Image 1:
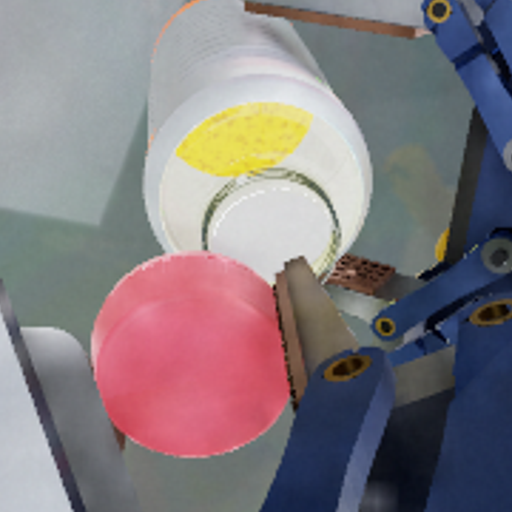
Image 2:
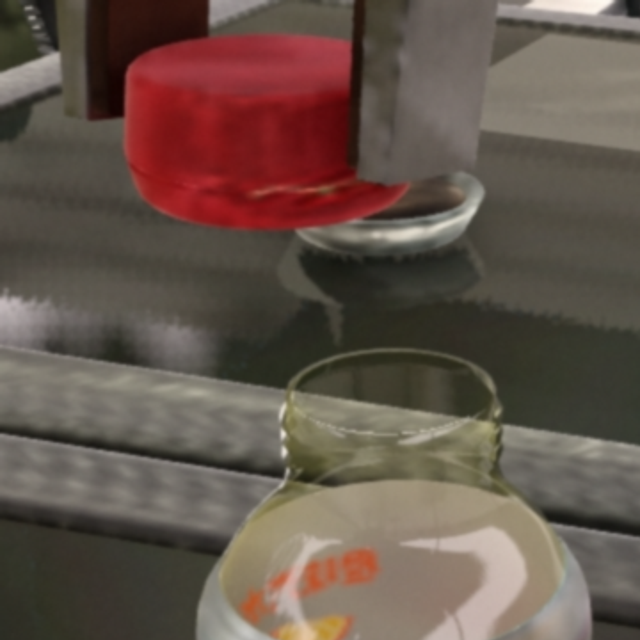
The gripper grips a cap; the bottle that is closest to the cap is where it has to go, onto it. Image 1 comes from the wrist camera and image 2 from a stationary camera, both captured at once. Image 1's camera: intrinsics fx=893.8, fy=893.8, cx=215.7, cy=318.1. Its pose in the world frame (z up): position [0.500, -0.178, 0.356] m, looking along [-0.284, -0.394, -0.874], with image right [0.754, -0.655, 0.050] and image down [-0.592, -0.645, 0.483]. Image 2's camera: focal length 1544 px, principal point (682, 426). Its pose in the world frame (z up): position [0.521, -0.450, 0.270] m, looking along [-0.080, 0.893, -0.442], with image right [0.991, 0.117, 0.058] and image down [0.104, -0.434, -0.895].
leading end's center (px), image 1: (192, 331)
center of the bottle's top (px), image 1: (273, 249)
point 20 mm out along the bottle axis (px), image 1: (284, 289)
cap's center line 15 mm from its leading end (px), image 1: (195, 372)
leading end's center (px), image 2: (276, 188)
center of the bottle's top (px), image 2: (392, 389)
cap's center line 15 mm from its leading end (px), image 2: (269, 83)
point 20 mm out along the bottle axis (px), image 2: (388, 258)
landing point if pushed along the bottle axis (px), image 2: (286, 355)
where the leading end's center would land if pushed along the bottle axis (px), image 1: (189, 275)
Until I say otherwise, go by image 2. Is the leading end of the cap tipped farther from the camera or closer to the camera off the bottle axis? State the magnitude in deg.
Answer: 0°
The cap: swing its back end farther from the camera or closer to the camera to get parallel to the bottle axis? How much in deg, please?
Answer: 0°
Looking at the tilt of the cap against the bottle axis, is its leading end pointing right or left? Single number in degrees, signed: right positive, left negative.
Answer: 0
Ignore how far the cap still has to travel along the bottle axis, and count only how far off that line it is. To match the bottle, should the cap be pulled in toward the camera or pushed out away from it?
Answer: Pulled in
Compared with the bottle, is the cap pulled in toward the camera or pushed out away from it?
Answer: Pushed out
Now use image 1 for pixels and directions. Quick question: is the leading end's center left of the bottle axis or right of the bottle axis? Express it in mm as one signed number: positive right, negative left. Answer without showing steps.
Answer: -20
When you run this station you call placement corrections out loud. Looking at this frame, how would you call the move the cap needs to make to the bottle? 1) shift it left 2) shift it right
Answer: 2
